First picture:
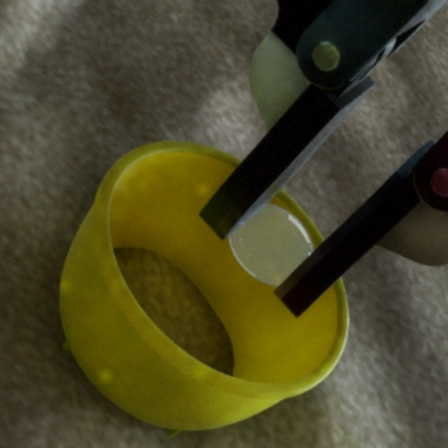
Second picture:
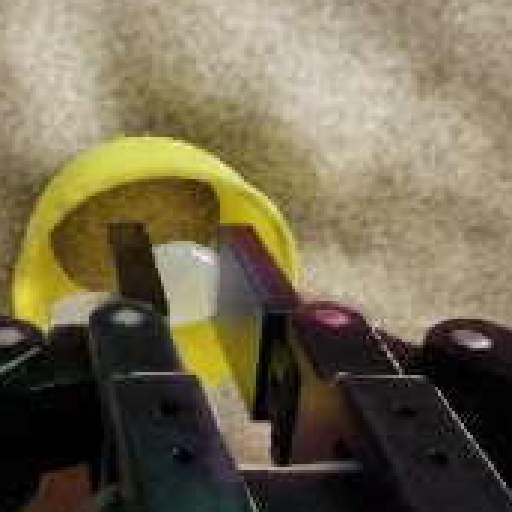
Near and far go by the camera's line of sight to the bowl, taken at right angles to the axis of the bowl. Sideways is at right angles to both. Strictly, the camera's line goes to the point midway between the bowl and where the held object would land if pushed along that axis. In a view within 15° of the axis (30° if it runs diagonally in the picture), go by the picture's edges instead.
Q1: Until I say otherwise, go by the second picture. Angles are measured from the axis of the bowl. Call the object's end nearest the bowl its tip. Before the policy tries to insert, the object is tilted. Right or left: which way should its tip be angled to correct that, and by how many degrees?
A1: Left, 2 degrees

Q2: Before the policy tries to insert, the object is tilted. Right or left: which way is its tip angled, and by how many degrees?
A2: Right, 2 degrees

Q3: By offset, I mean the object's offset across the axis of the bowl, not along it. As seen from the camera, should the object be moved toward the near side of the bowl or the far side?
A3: far

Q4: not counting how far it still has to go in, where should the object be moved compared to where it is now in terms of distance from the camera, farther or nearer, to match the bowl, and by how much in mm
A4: farther, 5.0 mm

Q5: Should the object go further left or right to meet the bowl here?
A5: left
